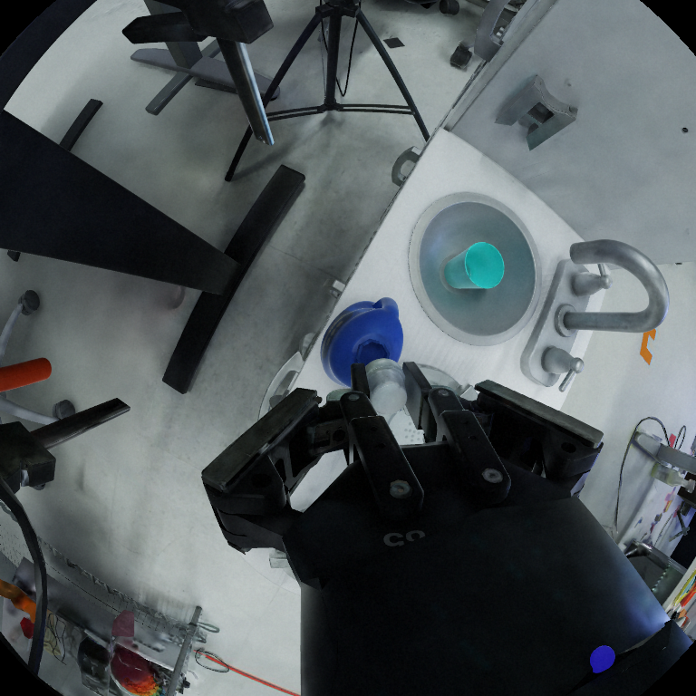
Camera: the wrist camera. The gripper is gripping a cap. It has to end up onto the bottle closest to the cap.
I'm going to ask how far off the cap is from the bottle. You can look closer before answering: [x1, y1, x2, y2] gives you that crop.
[310, 320, 420, 430]
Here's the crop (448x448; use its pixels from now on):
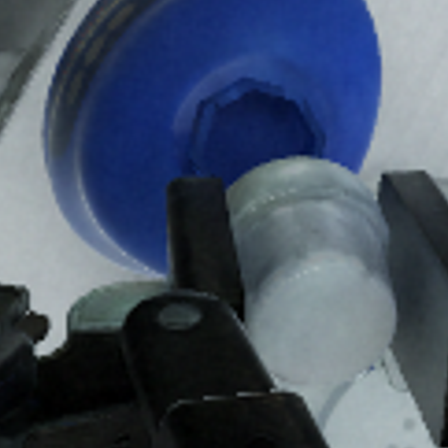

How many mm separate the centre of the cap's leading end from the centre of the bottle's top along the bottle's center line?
Can't tell exactly when looking along the axis: probably 3 to 22 mm. A side view would help.

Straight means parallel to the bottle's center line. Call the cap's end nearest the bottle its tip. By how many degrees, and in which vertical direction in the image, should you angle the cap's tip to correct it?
19° down
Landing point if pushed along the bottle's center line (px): [284, 225]
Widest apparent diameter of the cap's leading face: 178 px
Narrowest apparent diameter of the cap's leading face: 152 px

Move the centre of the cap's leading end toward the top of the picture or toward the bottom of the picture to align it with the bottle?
Up
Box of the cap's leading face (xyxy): [205, 155, 381, 309]
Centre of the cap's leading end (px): [294, 234]
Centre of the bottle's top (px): [259, 148]
